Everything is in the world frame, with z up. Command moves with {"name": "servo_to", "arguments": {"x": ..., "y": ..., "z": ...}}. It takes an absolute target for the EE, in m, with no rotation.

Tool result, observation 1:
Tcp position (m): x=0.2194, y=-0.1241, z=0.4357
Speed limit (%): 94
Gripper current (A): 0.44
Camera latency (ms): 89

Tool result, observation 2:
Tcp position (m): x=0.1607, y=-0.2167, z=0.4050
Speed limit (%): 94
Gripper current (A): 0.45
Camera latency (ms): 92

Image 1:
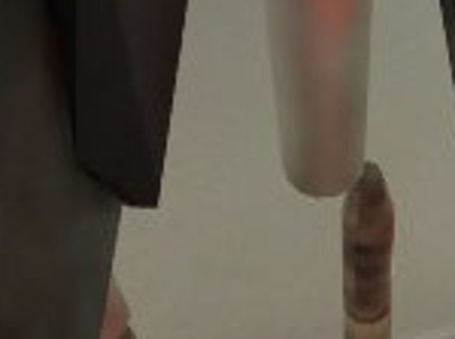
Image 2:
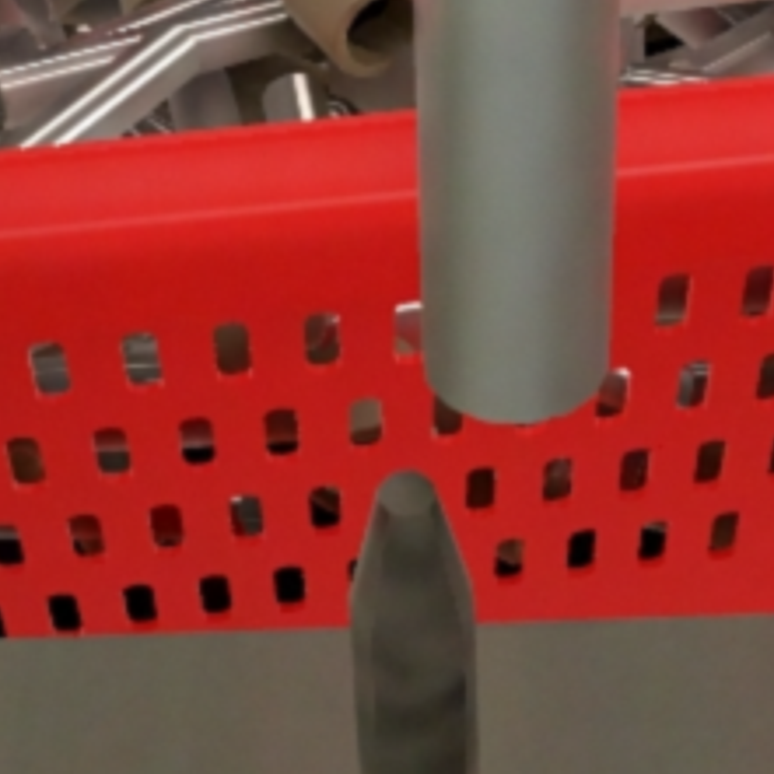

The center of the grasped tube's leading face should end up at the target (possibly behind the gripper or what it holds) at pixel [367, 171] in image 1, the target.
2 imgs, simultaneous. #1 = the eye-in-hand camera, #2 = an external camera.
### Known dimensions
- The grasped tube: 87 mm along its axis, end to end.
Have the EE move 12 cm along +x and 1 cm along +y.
{"name": "servo_to", "arguments": {"x": 0.2807, "y": -0.2067, "z": 0.4050}}
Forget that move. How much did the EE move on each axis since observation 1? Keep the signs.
x=-0.0587, y=-0.0926, z=-0.0307
